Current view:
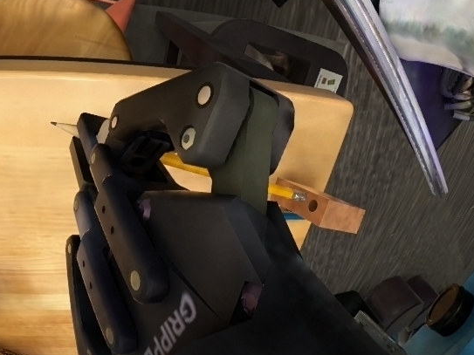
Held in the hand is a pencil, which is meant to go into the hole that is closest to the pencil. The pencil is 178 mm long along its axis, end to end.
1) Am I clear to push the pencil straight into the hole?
Not yet. Tilt the pencil's rear end 4° farther from the camera, pivoting on its leading end. Move the pencil 4 mm down in the image and 3 mm closer to the camera. Then push it straight in.
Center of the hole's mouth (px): (312, 205)
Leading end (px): (302, 197)
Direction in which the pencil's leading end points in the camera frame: [0.73, 0.26, 0.63]
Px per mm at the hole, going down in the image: 1.3
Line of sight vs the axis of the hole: 44°
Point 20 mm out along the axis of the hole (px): (294, 200)
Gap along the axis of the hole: 10 mm
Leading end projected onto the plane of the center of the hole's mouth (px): (311, 199)
